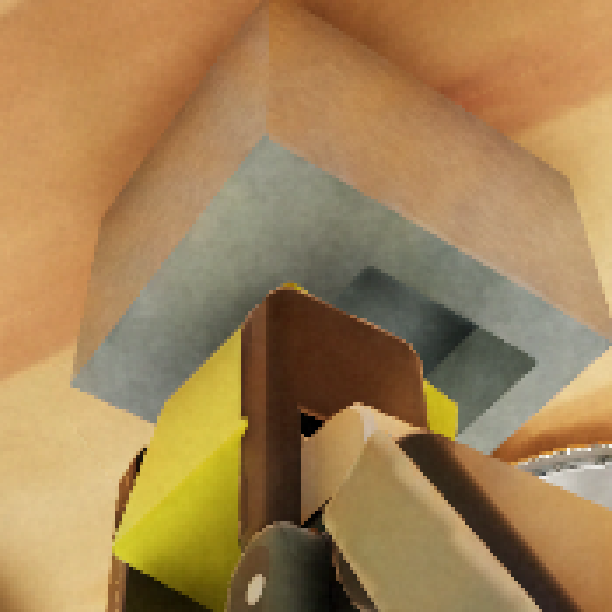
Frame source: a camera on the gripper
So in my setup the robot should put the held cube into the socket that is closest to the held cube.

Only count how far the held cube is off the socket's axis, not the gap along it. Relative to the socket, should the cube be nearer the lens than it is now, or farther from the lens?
Farther
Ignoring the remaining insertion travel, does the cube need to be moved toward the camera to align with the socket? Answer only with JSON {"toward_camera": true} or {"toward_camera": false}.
{"toward_camera": false}
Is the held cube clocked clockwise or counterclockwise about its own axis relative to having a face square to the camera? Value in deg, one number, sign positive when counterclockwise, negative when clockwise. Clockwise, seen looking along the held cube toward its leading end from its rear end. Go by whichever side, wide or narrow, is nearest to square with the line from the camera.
-29
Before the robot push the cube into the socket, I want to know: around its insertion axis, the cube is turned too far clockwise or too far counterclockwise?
Too far clockwise
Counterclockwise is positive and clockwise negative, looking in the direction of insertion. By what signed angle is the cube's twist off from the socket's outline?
-3°
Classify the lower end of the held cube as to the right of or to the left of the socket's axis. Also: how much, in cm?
Left, 1.14 cm
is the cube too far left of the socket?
yes
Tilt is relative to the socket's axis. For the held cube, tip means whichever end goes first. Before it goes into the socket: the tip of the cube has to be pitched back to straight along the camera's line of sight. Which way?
Toward the lens
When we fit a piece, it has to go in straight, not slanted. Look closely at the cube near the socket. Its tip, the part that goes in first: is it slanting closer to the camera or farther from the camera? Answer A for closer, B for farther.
B
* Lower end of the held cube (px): (308, 403)
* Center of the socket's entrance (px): (389, 381)
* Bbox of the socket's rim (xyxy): [240, 263, 540, 481]
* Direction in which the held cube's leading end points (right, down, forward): [0.16, -0.63, 0.76]
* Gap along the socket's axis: 0.82 cm
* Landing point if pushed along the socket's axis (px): (307, 362)
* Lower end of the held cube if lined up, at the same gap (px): (393, 423)
